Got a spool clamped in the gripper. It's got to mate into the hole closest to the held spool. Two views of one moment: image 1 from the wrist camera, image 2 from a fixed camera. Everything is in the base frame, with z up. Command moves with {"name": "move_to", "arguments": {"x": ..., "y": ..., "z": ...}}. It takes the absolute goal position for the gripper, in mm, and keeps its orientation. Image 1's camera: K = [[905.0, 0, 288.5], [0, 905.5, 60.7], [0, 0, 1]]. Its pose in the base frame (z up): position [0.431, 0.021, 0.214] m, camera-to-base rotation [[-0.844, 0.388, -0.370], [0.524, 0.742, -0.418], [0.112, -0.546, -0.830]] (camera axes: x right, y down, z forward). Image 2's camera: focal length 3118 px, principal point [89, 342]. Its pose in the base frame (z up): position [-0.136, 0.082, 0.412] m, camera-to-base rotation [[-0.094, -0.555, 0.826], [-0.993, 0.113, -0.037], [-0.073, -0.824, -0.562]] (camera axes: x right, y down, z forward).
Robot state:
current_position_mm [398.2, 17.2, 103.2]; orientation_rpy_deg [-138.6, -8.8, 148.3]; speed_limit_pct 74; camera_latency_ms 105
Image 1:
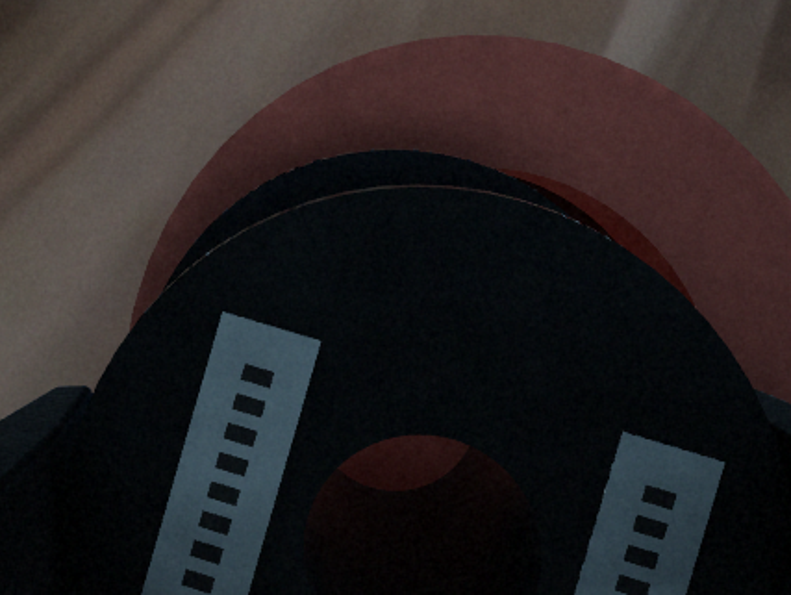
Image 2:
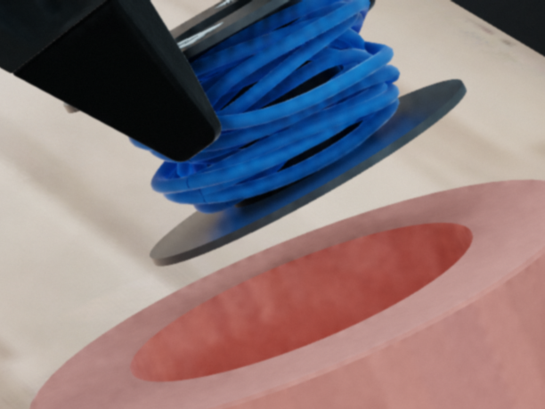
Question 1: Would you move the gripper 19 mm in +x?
{"name": "move_to", "arguments": {"x": 417.2, "y": 17.2, "z": 103.2}}
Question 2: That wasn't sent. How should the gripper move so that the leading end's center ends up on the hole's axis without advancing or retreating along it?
{"name": "move_to", "arguments": {"x": 386.7, "y": 28.2, "z": 104.3}}
